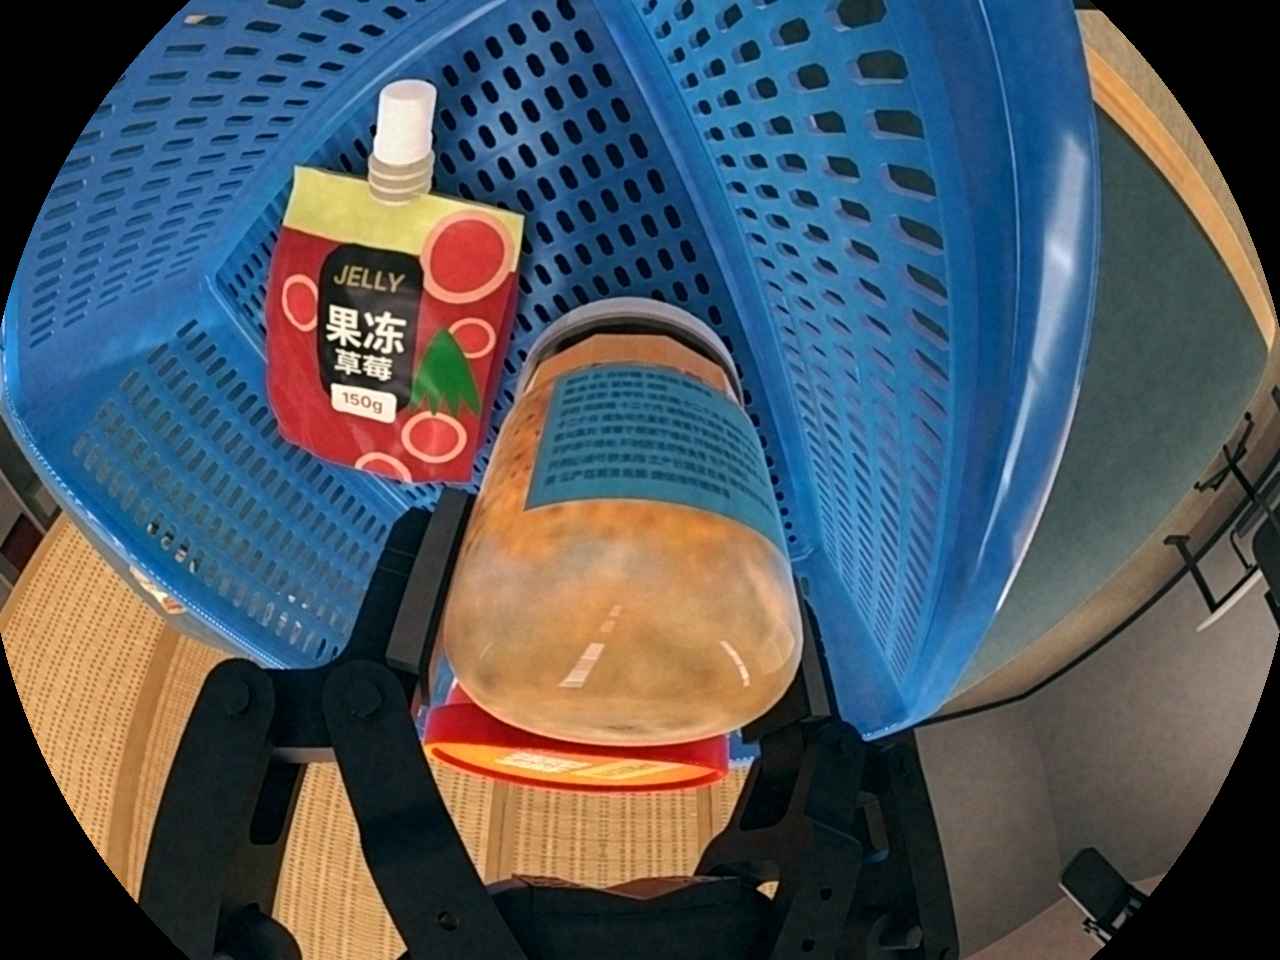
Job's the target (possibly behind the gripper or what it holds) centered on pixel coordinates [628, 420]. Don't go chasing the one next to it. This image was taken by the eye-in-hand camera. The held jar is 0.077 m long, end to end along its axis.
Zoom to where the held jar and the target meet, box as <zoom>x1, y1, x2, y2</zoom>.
<zoom>240, 170, 1030, 960</zoom>
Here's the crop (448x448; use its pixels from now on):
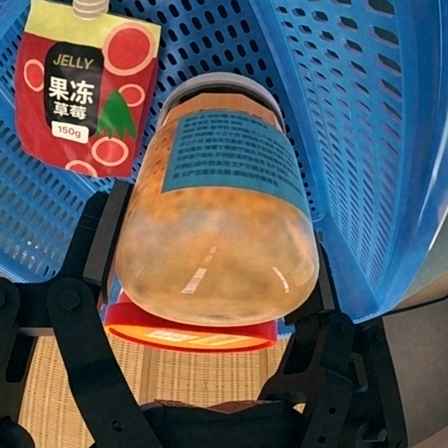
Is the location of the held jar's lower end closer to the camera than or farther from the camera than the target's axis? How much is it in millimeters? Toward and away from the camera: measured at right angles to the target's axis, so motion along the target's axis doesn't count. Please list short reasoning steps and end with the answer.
Leading end at (221, 149), target at (220, 142)
Gap along the axis ≈ 10.9 mm
Pushed straight in, it lands at (221, 136)
Its miss has a component of 6.1 px closer to the camera
Scale that way ≈ 1.52 px/mm
Offset = 6.1 / 1.52 = 4.0 mm
Answer: 4.0 mm closer
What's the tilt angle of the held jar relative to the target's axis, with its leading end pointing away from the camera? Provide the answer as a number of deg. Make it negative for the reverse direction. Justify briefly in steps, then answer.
If it were straight, the held jar would be seen about 39° from end-on
It's seen about 41° from end-on
Its back end leans 41 - 39 = 2° farther from the camera, so its leading end points closer to the camera
Answer: -2
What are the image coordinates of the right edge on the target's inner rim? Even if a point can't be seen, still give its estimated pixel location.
(280, 145)
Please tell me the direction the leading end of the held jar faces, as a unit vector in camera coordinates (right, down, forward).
[0.01, -0.72, 0.69]
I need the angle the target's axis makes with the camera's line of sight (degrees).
38
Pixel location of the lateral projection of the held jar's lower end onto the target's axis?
(219, 155)
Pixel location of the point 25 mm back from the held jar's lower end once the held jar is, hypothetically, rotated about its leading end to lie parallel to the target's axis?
(219, 187)
